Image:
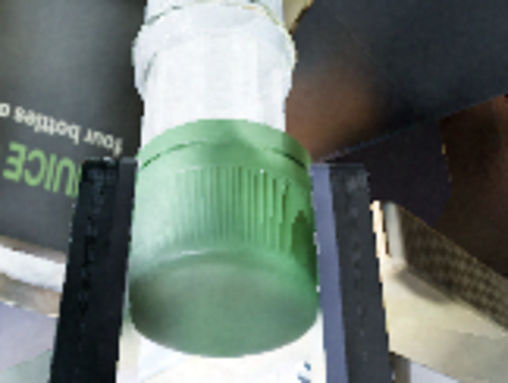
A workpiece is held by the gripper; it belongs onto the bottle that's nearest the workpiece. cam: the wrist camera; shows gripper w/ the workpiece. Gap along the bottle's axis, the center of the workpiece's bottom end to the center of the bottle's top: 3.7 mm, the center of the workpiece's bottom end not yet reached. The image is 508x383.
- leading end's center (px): (223, 174)
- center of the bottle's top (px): (212, 158)
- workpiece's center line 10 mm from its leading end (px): (223, 243)
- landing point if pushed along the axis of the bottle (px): (223, 151)
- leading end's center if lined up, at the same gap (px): (211, 182)

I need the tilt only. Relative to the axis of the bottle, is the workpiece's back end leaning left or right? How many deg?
0°

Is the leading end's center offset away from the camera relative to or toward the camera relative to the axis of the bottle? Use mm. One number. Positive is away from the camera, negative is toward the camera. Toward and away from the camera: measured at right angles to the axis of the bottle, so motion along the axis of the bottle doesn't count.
-2

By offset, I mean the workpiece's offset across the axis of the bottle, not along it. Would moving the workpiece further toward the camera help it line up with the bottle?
No

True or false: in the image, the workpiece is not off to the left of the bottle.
True

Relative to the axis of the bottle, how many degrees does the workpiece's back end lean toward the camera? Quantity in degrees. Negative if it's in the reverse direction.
0
